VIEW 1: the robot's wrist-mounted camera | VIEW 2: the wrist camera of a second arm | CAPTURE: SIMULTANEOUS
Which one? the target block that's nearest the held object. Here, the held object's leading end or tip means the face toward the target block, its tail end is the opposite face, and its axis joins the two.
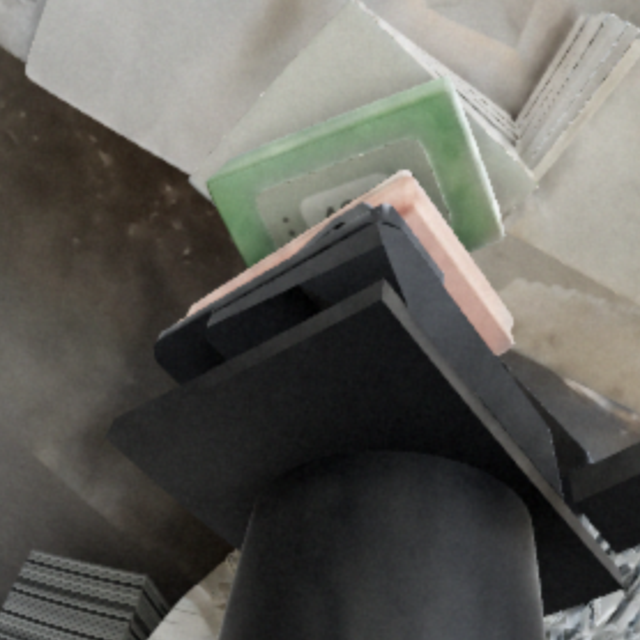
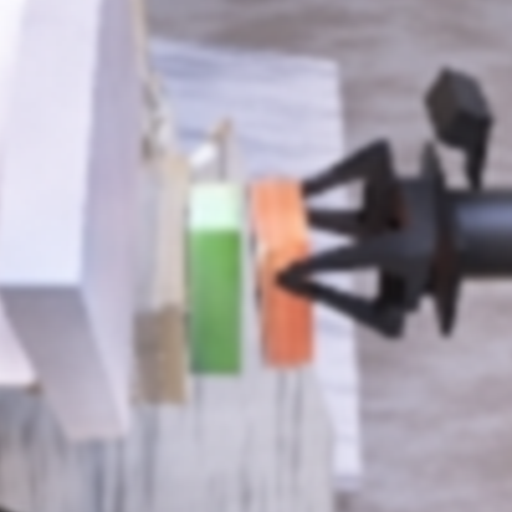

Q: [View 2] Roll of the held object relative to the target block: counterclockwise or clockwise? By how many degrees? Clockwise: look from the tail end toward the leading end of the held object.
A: Counterclockwise, 13 deg
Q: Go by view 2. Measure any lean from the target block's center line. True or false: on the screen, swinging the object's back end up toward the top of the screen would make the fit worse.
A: True
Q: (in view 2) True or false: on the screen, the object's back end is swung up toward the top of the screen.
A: True
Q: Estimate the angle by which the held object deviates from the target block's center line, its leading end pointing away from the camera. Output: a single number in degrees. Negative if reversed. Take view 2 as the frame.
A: 0
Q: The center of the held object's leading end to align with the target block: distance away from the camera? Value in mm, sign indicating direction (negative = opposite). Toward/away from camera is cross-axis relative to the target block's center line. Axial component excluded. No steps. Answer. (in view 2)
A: -33
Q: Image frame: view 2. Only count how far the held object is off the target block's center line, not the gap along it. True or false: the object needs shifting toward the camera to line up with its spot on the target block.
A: True
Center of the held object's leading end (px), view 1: (342, 304)
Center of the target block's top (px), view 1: (352, 212)
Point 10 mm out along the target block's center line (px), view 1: (348, 223)
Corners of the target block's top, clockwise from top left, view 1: (202, 182), (451, 88), (507, 242), (269, 315)
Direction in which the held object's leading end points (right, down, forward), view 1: [0.00, -0.35, 0.94]
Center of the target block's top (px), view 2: (241, 278)
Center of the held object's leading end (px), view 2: (255, 276)
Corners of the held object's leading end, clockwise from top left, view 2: (246, 181), (254, 249), (264, 369), (257, 300)
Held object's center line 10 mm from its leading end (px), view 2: (272, 275)
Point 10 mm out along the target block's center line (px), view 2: (259, 278)
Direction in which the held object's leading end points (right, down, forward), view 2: [-0.99, 0.10, 0.03]
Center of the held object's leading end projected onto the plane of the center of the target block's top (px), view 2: (241, 276)
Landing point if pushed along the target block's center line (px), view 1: (345, 293)
